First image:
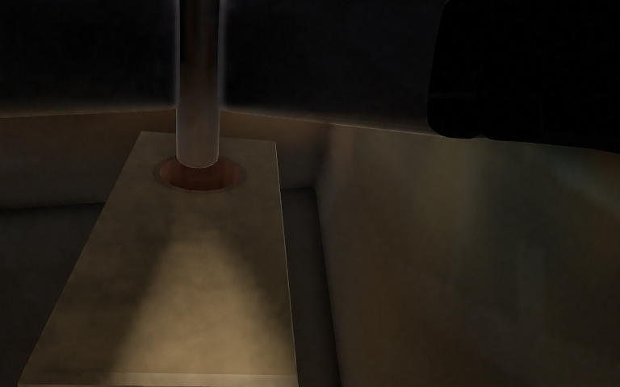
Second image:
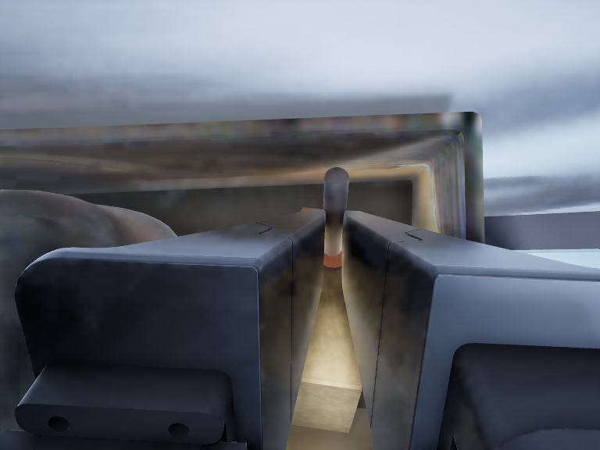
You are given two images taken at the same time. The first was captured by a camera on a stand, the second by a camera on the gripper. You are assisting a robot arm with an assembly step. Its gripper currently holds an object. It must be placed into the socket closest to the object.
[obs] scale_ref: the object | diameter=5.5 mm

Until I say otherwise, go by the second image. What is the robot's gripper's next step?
Tilt the object's rear end 3 degrees away from the viewer, pivoting on its leading end. Then slide it straight in.
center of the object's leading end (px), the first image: [197, 160]
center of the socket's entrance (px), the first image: [200, 172]
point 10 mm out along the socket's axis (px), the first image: [202, 103]
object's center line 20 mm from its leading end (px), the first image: [199, 9]
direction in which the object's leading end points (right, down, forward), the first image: [-0.12, 0.86, 0.50]
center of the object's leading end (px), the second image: [332, 247]
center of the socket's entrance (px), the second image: [333, 250]
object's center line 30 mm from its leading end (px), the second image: [336, 183]
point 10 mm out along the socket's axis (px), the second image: [335, 230]
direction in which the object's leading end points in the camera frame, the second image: [0.02, 0.52, 0.85]
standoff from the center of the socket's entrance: 2 mm
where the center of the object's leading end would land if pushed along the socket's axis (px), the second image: [331, 252]
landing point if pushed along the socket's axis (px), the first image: [197, 174]
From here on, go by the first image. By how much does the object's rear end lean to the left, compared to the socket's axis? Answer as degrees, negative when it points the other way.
1
